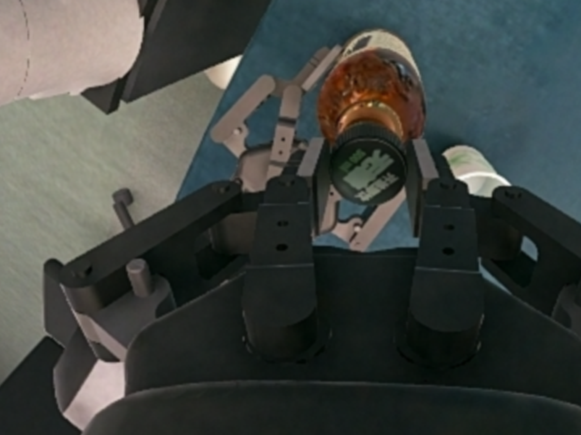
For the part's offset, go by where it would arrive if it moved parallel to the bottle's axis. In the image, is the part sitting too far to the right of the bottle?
Yes
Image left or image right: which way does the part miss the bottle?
Image right
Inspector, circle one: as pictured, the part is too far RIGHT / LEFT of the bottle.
Right
